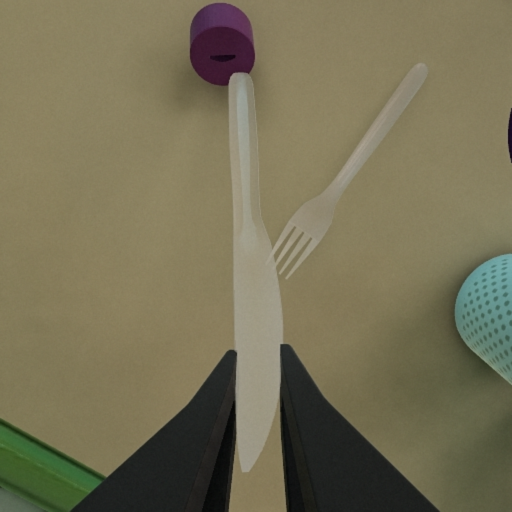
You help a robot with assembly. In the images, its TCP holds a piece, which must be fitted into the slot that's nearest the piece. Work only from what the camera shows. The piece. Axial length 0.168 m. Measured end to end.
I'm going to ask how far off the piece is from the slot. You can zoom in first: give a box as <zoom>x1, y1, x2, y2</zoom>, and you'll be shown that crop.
<zoom>170, 40, 300, 170</zoom>
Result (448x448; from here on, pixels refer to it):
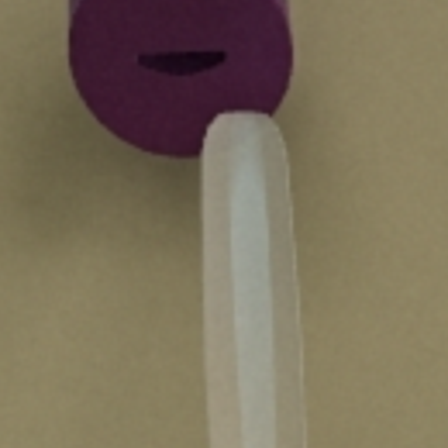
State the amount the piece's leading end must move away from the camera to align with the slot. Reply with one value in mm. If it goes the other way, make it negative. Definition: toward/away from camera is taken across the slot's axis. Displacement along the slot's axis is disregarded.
-5.9
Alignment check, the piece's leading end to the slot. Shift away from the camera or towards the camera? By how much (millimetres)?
towards, 5.9 mm
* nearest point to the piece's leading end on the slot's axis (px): (182, 78)
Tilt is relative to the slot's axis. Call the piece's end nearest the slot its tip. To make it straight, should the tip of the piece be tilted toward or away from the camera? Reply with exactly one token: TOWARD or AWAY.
TOWARD
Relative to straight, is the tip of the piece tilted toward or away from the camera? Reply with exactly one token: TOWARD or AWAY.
AWAY
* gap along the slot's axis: 2.9 mm
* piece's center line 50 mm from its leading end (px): (257, 368)
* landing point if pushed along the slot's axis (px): (240, 99)
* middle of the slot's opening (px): (181, 64)
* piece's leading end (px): (241, 113)
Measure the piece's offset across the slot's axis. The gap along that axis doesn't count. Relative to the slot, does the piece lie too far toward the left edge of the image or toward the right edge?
It lies too far toward the right edge.
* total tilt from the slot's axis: 4°
